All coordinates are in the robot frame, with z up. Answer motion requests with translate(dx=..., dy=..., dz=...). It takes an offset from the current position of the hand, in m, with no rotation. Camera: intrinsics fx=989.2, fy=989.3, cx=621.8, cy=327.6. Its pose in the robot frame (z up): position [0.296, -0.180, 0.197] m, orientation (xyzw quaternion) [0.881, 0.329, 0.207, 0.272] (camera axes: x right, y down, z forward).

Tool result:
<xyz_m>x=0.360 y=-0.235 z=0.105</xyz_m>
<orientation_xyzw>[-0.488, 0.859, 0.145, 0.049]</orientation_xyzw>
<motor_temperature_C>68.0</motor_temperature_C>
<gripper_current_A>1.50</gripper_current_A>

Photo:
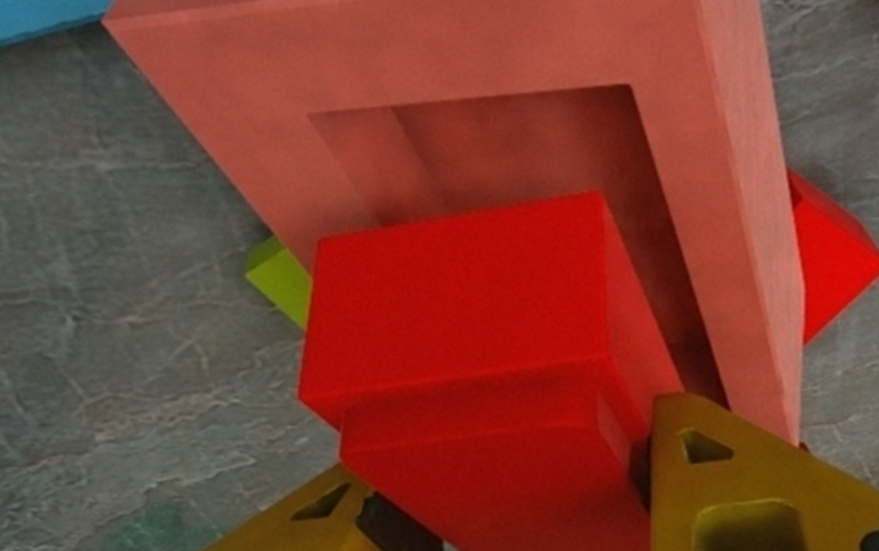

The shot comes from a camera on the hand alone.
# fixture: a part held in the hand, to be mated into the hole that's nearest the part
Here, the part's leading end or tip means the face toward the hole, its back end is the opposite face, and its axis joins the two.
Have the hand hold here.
translate(dx=0.000, dy=0.000, dz=0.000)
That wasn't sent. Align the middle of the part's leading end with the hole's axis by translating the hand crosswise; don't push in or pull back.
translate(dx=-0.002, dy=0.003, dz=0.001)
